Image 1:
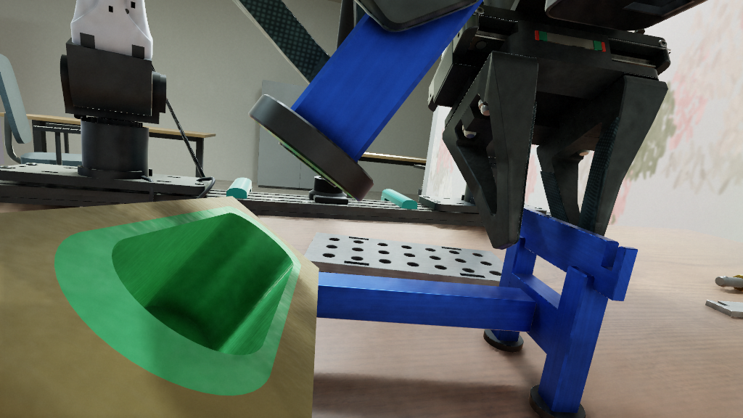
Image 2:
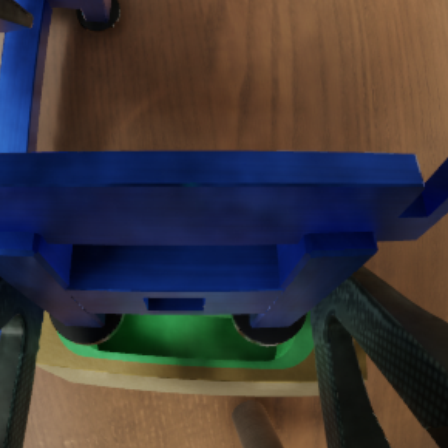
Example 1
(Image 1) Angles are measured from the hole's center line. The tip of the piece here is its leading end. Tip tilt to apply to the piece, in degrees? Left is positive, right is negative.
+4°

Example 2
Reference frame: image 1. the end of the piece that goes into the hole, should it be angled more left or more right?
left

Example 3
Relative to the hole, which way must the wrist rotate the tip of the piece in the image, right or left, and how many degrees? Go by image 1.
Left, 4 degrees

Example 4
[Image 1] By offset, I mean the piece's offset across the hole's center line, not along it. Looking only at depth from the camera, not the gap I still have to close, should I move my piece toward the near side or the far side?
Toward the near side.

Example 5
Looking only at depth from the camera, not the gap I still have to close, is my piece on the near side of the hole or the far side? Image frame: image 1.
It's on the far side.

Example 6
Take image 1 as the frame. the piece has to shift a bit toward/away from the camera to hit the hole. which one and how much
toward, 2.0 mm

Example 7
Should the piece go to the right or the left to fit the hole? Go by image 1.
It should go to the right.

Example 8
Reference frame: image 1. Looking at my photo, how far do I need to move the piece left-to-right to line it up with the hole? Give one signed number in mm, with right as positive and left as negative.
+2.9 mm
